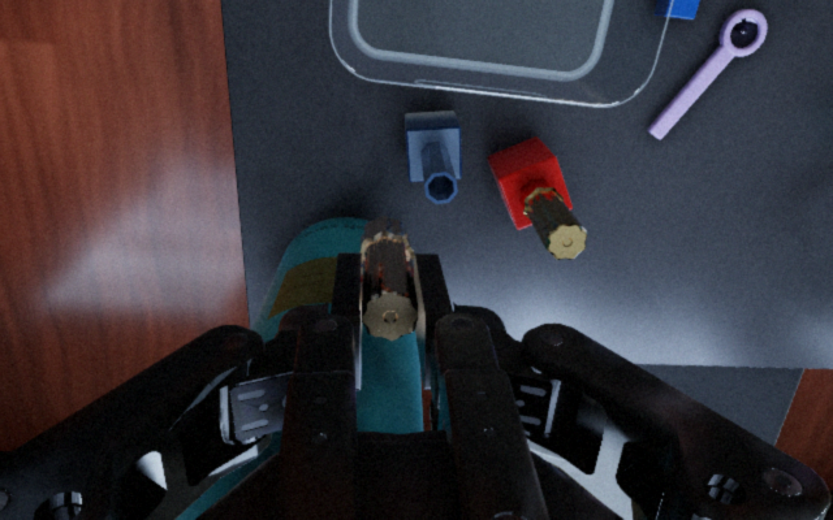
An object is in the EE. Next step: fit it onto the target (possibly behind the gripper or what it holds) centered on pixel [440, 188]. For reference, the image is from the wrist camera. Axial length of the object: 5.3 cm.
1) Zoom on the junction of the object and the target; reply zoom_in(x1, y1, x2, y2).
zoom_in(270, 90, 480, 300)
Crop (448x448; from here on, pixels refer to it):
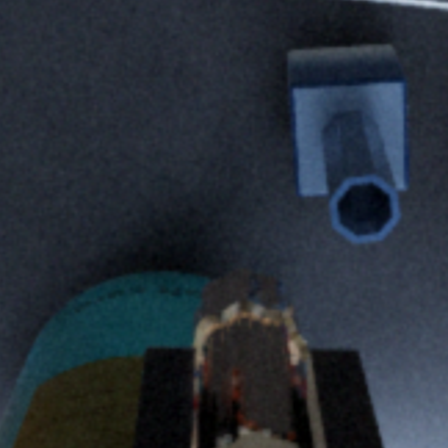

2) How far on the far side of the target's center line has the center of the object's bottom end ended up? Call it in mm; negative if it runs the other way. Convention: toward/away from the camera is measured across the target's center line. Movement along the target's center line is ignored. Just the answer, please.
7.5

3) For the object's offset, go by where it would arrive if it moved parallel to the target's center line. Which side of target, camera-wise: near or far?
Far.

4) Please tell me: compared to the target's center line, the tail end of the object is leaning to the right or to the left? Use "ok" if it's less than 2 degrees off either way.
Right
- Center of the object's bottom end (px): [244, 315]
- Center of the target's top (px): [364, 209]
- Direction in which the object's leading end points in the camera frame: [-0.08, -0.43, 0.90]
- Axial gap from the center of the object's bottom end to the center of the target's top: 28.9 mm
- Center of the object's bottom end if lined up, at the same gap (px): [375, 265]
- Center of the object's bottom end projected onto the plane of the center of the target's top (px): [248, 255]
